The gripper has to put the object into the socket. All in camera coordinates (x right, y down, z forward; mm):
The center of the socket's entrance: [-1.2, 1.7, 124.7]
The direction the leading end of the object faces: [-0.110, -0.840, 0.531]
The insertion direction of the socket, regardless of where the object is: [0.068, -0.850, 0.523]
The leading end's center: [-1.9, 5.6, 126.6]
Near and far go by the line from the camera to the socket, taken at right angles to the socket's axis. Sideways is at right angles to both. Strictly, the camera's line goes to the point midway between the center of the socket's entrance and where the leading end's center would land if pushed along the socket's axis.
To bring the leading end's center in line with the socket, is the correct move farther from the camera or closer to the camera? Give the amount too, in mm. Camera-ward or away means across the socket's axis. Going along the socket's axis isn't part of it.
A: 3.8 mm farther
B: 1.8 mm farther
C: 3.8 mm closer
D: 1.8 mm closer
C
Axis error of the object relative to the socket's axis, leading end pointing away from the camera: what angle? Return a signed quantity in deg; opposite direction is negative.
1
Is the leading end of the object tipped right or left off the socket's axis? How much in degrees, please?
left, 10°
